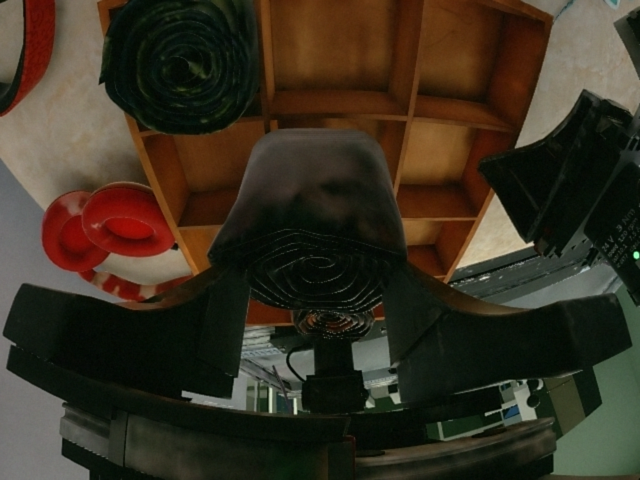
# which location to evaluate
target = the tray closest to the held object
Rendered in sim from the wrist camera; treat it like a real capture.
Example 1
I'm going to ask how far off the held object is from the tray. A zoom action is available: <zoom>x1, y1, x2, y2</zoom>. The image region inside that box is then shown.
<zoom>120, 20, 470, 370</zoom>
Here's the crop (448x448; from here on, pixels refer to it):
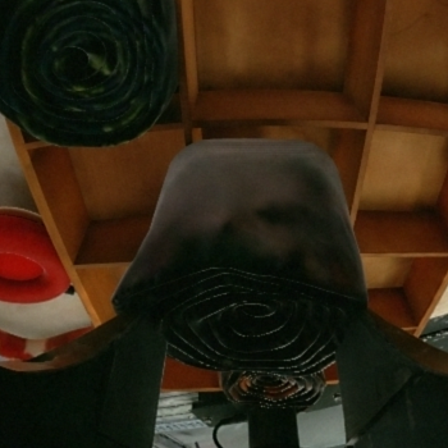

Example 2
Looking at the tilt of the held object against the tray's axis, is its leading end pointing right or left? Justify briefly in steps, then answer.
Leading end at (251, 209)
50 mm back along its center line: (249, 294)
If it were straight, that would be at (258, 285)
The difference has a component of 10.4 px left
At about 2.55 px/mm, that's 10.4 / 2.55 = 4.1 mm
Its rear end leans asin(4.1 / 50) = 5° that way, so its leading end points right
Answer: Right

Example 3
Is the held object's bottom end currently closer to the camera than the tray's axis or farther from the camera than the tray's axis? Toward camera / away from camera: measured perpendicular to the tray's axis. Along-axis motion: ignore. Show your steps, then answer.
Leading end at (251, 209), tray at (278, 198)
Gap along the axis ≈ 9.9 mm
Pushed straight in, it lands at (250, 197)
Its miss has a component of 4.8 px closer to the camera
Scale that way ≈ 1.61 px/mm
Offset = 4.8 / 1.61 = 3.0 mm
Answer: Closer

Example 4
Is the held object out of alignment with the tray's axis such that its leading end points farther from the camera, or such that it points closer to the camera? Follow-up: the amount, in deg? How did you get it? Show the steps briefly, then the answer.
Leading end at (251, 209)
50 mm back along its center line: (249, 294)
If it were straight, that would be at (258, 285)
The difference has a component of 8.0 px farther from the camera
At about 1.68 px/mm, that's 8.0 / 1.68 = 4.8 mm
Its rear end leans asin(4.8 / 50) = 6° that way, so its leading end points closer to the camera
Answer: 6 deg closer
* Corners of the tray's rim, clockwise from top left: (191, 128), (367, 128), (342, 254), (205, 259)
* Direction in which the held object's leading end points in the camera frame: [0.01, -0.80, 0.59]
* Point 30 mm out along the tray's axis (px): (285, 236)
